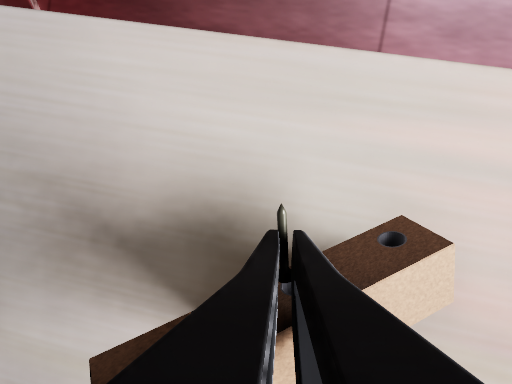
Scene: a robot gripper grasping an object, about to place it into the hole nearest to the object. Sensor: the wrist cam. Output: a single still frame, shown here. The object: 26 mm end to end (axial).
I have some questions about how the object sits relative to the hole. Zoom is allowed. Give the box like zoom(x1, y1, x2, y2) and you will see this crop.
zoom(190, 180, 360, 350)
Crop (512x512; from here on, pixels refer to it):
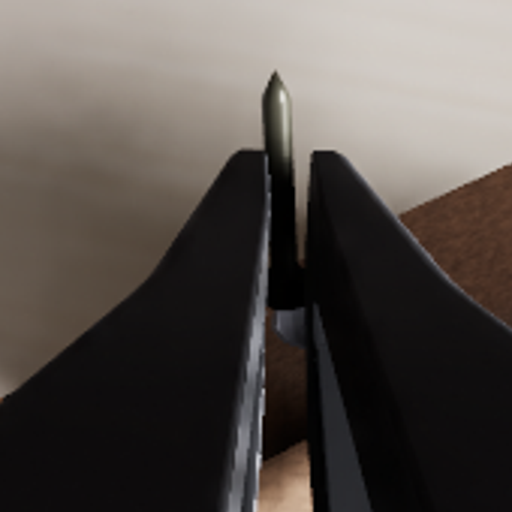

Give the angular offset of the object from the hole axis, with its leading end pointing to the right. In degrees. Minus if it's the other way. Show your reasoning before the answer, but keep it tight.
Leading end at (285, 291)
20 mm back along its center line: (277, 121)
If it were straight, that would be at (249, 122)
The difference has a component of 27.1 px to the right
At about 10.83 px/mm, that's 27.1 / 10.83 = 2.5 mm
Its tail end leans asin(2.5 / 20) = 7° that way, so its leading end points to the left
Final answer: -7

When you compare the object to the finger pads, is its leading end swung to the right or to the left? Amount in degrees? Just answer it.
Right, 4 deg

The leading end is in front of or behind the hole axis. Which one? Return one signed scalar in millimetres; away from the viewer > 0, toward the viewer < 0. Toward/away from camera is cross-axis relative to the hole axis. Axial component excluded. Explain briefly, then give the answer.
Leading end at (285, 291), hole at (318, 316)
Gap along the axis ≈ 7.0 mm
Pushed straight in, it lands at (296, 344)
Its miss has a component of 23.0 px toward the viewer
Scale that way ≈ 6.49 px/mm
Offset = 23.0 / 6.49 = 3.5 mm
Final answer: -3.5

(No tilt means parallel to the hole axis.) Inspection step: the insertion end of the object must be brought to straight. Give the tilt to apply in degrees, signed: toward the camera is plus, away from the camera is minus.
2°

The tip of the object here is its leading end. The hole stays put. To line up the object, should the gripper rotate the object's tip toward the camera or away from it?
Rotate the tip 2° toward the camera.
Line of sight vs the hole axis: 50 deg
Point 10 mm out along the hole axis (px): (303, 240)
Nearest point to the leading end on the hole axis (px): (308, 264)
